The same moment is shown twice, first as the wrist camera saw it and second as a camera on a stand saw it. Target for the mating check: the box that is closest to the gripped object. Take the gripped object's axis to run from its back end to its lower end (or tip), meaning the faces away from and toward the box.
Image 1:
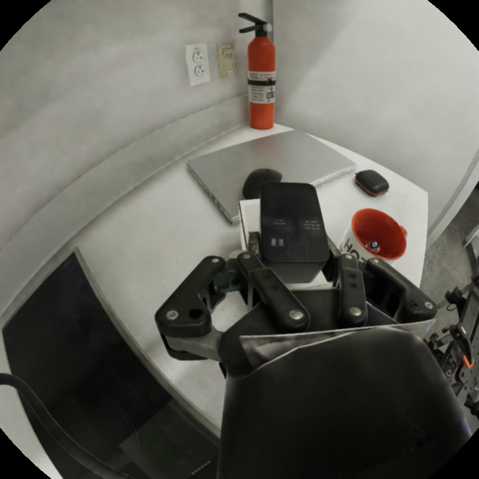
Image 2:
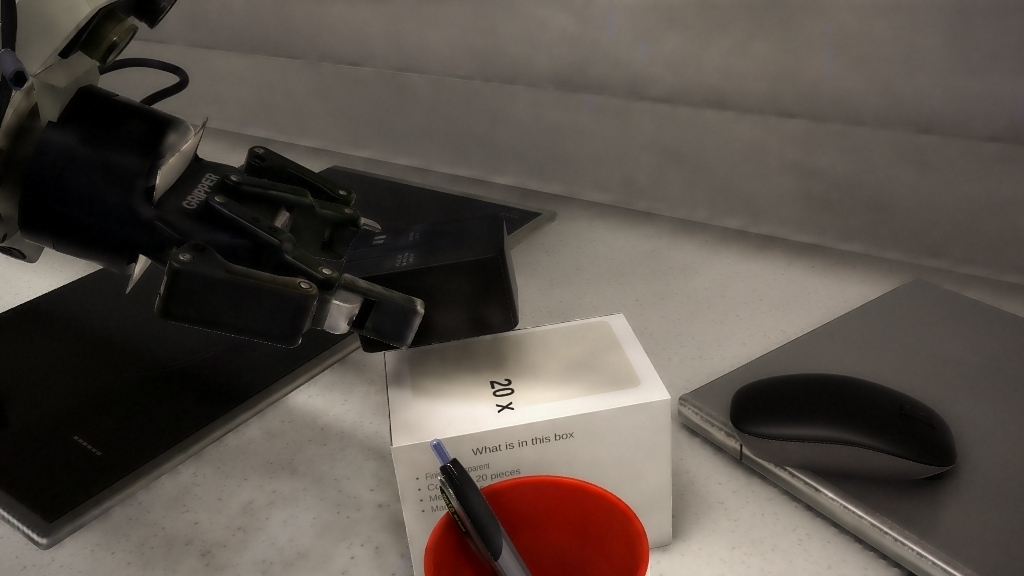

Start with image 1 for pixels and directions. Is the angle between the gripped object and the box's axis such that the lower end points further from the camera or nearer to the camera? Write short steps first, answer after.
Lower end at (285, 244)
30 mm back along its center line: (290, 224)
If it were straight, that would be at (290, 221)
The difference has a component of 2.5 px nearer to the camera
At about 0.94 px/mm, that's 2.5 / 0.94 = 2.7 mm
Its back end leans asin(2.7 / 30) = 5° that way, so its lower end points further from the camera
Final answer: further

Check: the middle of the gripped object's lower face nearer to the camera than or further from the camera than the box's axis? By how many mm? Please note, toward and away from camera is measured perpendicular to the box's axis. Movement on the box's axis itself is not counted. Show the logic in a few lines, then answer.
Image 1: lower end at (285, 244), box at (282, 236)
Image 2: lower end at (442, 318), box at (517, 372)
Let g be the gap along the axis, d the offset away from image 1's camera, and s the offset to the right in image 1
s ≈ 4.8 mm
In image 1 it looks -6.3 mm out along the axis: 0.63 g + 0.78 d - 0.01 s = -6.3
In image 2 it looks 29.4 mm out along the axis: 0.84 g - 0.15 d - 0.52 s = 29.4
Solving: g = 31.9 mm, d = -33.8 mm
Final answer: nearer, 33.8 mm

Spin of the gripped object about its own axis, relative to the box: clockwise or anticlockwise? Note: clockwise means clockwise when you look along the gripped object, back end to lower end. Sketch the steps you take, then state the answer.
Across its lower end, its midline runs from (259, 243) to (311, 244)
Matched to the box, that would run from (259, 247) to (310, 240)
So it's rolled about 10° clockwise
Final answer: clockwise

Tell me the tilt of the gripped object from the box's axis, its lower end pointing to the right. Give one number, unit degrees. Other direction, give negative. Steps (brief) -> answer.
Lower end at (285, 244)
30 mm back along its center line: (290, 224)
If it were straight, that would be at (290, 221)
The difference has a component of 0.9 px to the right
At about 1.27 px/mm, that's 0.9 / 1.27 = 0.7 mm
Its back end leans asin(0.7 / 30) = 1° that way, so its lower end points to the left
Final answer: -1

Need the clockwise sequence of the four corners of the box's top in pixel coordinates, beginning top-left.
(237, 200), (300, 194), (336, 282), (253, 297)

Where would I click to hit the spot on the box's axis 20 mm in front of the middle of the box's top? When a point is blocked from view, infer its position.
(284, 224)

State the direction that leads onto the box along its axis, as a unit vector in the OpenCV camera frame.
[0.04, 0.60, 0.80]

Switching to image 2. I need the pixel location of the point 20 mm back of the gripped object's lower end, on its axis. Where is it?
(433, 281)

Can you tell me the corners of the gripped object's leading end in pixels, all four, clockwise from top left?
(372, 306), (518, 282), (519, 331), (359, 356)

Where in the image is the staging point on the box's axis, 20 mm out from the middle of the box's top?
(514, 337)

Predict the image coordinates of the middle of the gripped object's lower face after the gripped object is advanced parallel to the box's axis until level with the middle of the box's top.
(449, 373)

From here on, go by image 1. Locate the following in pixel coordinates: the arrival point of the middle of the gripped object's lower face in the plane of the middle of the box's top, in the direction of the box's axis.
(281, 262)

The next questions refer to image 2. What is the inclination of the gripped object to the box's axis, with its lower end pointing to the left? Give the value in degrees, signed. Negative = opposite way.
-5

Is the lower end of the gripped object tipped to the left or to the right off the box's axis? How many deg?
right, 5°

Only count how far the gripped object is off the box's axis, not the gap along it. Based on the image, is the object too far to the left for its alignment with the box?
Yes

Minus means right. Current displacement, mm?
33.6 mm
